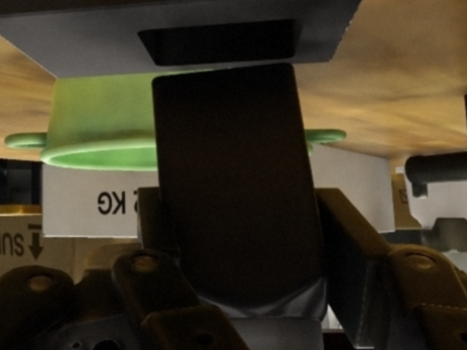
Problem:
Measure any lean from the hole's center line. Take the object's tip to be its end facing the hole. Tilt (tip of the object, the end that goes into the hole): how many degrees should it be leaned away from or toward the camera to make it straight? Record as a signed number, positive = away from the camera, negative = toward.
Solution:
-15°
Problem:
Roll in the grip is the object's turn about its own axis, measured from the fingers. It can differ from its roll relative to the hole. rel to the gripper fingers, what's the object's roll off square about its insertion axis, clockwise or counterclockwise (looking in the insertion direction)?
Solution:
counterclockwise
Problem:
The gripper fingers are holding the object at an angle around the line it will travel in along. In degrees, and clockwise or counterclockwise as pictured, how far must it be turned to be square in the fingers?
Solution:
11 degrees, clockwise
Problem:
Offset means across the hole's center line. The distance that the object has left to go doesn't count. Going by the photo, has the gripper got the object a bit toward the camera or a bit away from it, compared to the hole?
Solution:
A bit away from the camera, 8.8 mm.
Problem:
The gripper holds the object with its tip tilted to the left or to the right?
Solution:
The tip is tilted to the left.
